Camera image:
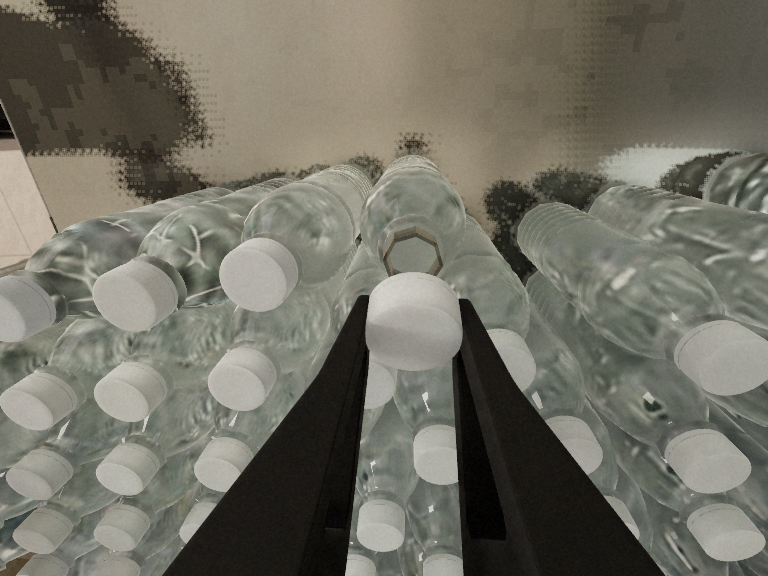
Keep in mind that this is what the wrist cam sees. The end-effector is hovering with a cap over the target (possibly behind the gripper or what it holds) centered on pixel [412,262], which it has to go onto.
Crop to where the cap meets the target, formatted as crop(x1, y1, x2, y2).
crop(320, 190, 510, 380)
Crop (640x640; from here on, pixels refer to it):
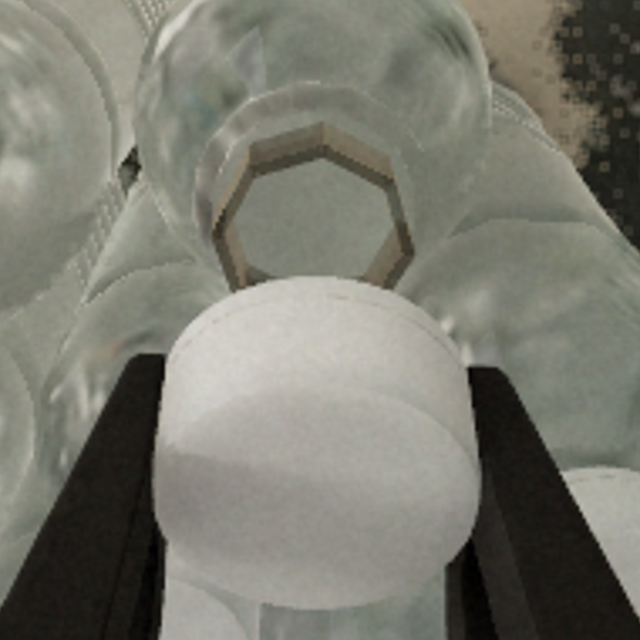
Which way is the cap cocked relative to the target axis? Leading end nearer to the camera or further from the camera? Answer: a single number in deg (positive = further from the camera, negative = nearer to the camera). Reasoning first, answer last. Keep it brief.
Leading end at [313, 396]
10 mm back along its center line: [313, 473]
If it were straight, that would be at [313, 450]
The difference has a component of 24.2 px further from the camera
At about 10.03 px/mm, that's 24.2 / 10.03 = 2.4 mm
Its tail end leans asin(2.4 / 10) = 14° that way, so its leading end points nearer to the camera
Answer: -14
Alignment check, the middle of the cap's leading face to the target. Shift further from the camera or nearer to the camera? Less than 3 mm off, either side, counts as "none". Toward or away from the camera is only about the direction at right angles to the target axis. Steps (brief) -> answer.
Leading end at [313, 396], target at [312, 243]
Gap along the axis ≈ 27.1 mm
Pushed straight on, it lands at [312, 287]
Its miss has a component of 43.1 px further from the camera
Scale that way ≈ 8.18 px/mm
Offset = 43.1 / 8.18 = 5.3 mm
Answer: Nearer
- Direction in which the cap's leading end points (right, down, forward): [0.06, -0.62, 0.78]
